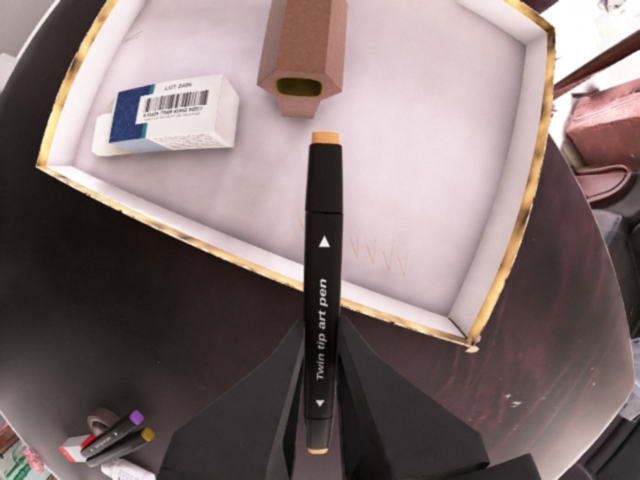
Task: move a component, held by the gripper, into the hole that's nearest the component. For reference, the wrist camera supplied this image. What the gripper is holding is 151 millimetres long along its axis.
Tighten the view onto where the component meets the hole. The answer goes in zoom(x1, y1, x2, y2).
zoom(150, 0, 440, 290)
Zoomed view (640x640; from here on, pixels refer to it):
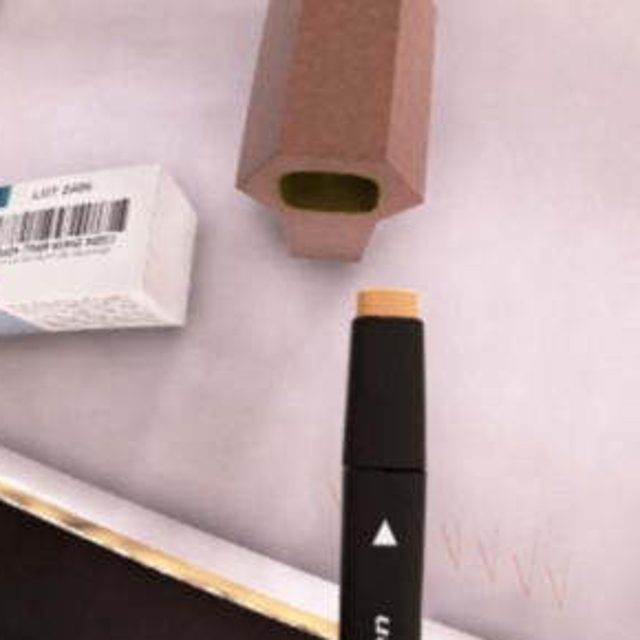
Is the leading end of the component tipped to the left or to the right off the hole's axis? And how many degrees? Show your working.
Leading end at [387, 294]
50 mm back along its center line: [380, 584]
If it were straight, that would be at [364, 584]
The difference has a component of 16.6 px to the right
At about 5.77 px/mm, that's 16.6 / 5.77 = 2.9 mm
Its rear end leans asin(2.9 / 50) = 3° that way, so its leading end points to the left
Answer: 3 degrees left
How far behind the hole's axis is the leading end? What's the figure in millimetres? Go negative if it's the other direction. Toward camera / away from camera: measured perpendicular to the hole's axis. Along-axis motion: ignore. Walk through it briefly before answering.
Leading end at [387, 294], hole at [329, 193]
Gap along the axis ≈ 24.7 mm
Pushed straight in, it lands at [397, 168]
Its miss has a component of 31.3 px toward the viewer
Scale that way ≈ 2.15 px/mm
Offset = 31.3 / 2.15 = 14.6 mm
Answer: -14.6
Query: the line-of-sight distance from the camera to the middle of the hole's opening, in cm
13.0 cm
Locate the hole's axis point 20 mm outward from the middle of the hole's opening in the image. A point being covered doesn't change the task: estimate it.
[319, 285]
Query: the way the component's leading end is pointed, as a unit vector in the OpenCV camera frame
[0.02, -0.99, -0.13]
